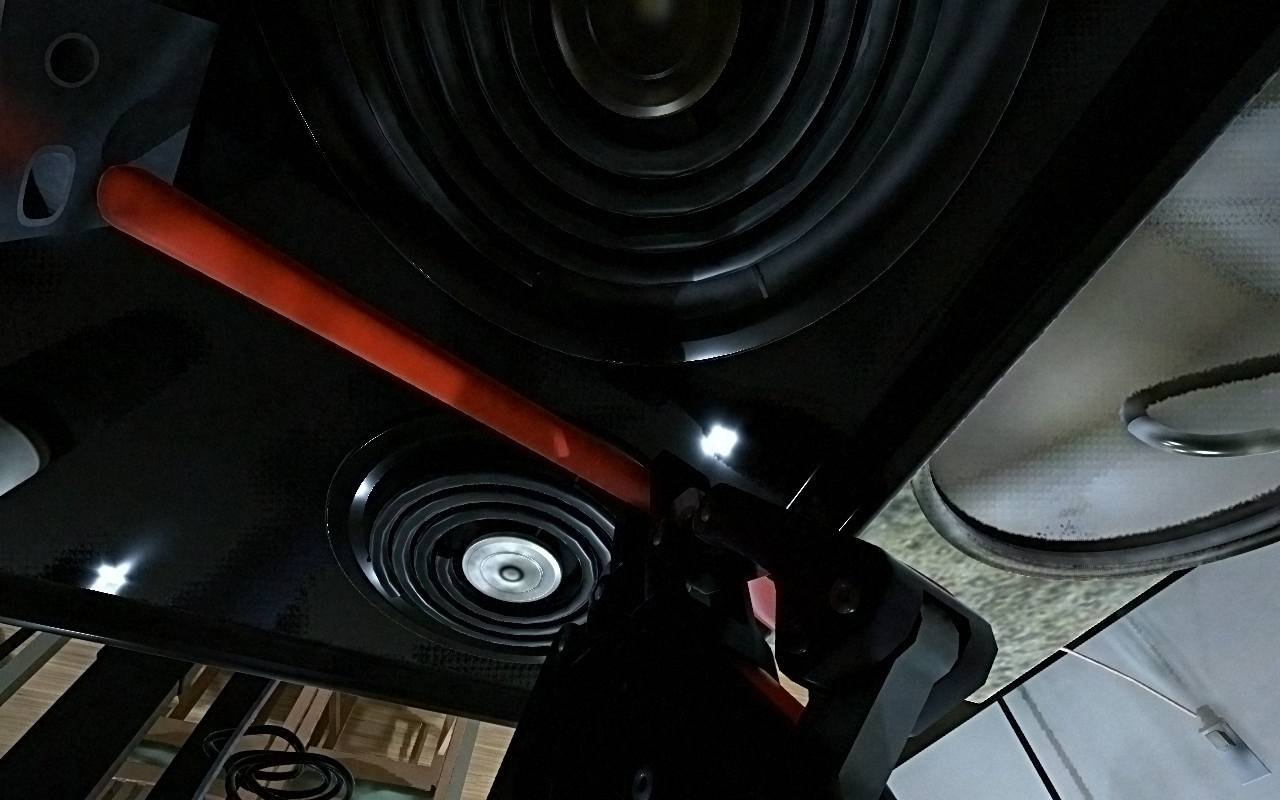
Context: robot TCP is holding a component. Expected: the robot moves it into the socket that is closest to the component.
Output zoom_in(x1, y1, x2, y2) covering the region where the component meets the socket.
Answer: zoom_in(0, 40, 360, 400)
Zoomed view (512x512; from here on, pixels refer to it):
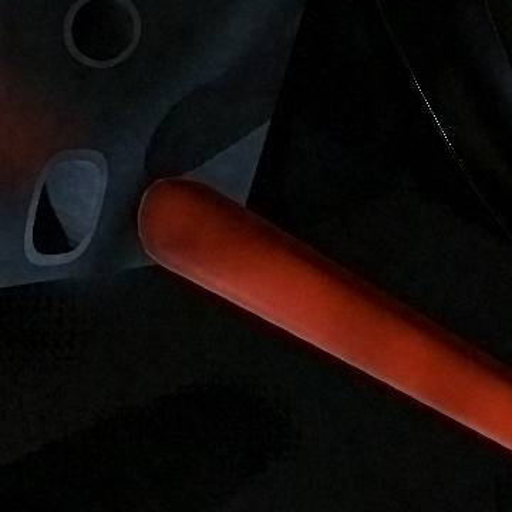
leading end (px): (150, 205)
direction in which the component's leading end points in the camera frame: [-0.82, -0.51, -0.28]
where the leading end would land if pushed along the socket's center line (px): (107, 181)
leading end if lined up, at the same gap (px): (112, 232)

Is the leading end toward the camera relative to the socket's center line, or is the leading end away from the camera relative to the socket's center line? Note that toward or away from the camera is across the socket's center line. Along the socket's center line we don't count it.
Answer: away

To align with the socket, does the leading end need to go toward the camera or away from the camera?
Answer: toward

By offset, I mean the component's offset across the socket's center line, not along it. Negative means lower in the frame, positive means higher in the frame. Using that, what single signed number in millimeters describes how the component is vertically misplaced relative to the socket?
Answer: +7.2 mm

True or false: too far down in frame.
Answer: False

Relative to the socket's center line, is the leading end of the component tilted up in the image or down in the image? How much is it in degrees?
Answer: up, 0.7 degrees

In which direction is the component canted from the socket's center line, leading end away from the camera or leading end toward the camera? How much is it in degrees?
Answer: away, 1.1 degrees
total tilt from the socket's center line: 1.3 degrees
